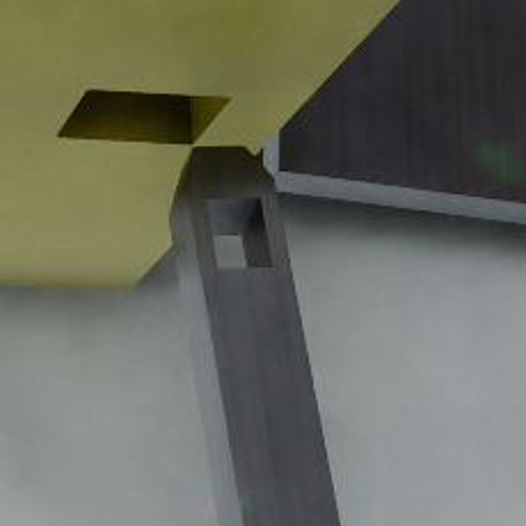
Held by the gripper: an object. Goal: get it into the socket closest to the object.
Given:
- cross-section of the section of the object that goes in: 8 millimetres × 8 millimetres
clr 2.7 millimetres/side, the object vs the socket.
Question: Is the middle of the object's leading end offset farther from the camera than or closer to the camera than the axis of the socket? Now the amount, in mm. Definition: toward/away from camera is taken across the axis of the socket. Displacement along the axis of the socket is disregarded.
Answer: 4.7 mm closer
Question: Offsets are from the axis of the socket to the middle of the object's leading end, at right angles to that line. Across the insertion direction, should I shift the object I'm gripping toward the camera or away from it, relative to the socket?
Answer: I should shift it away from the camera.
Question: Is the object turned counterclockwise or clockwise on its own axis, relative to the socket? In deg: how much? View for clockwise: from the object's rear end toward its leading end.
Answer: 4° counterclockwise
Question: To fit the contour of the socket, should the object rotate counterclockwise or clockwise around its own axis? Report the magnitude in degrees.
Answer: 4° clockwise
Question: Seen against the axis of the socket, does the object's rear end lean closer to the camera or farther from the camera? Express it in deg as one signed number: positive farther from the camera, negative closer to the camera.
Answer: -6
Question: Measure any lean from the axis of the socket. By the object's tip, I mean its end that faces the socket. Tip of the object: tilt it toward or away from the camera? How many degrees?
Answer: Toward, 6°
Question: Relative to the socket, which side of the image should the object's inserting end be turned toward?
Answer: Right
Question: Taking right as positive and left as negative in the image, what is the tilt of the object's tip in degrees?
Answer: -5°
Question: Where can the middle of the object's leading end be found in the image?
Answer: (213, 157)
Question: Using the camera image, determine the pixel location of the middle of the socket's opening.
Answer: (141, 118)
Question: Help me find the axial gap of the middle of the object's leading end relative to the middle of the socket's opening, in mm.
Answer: 5.7
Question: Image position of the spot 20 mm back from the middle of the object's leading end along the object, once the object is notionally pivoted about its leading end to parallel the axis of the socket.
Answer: (228, 374)
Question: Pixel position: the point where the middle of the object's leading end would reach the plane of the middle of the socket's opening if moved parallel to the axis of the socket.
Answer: (208, 98)
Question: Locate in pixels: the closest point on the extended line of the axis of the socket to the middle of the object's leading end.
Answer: (144, 175)
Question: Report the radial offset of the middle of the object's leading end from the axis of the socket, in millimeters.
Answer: 7.8
